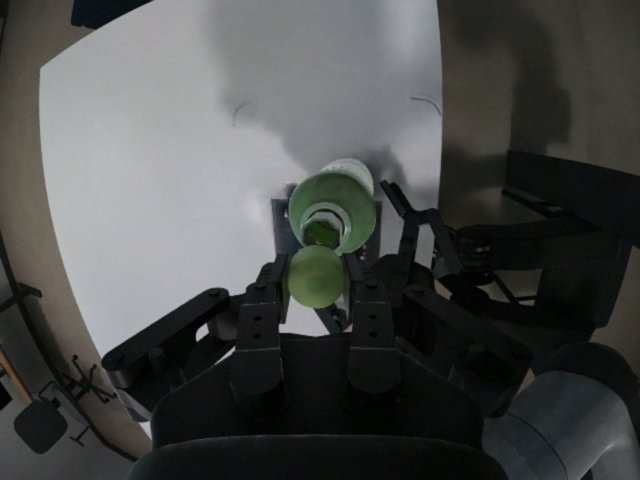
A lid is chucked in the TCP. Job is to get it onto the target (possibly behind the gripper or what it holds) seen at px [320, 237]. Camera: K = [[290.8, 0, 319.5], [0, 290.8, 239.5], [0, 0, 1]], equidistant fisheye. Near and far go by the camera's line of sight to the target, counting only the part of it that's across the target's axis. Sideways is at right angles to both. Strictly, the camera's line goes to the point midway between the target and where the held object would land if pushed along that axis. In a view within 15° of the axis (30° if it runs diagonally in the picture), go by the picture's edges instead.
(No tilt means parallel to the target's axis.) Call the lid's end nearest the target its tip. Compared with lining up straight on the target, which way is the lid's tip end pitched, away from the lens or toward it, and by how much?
Away from the lens, 6.5°
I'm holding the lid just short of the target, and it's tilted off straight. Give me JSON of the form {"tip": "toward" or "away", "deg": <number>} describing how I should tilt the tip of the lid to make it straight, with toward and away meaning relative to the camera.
{"tip": "toward", "deg": 6.5}
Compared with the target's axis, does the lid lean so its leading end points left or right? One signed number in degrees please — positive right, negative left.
-7.8
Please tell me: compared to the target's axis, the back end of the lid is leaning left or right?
Right
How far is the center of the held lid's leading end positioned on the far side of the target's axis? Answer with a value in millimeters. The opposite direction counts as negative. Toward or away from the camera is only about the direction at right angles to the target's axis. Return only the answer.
13.3
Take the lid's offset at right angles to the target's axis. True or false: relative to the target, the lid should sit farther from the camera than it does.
False
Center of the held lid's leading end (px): x=316, y=270
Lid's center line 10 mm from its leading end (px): x=316, y=277
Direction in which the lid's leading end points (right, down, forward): [-0.01, -0.29, 0.96]
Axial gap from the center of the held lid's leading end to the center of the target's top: 14.1 mm
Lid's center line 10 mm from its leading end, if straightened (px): x=312, y=278
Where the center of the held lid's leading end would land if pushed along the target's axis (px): x=320, y=260
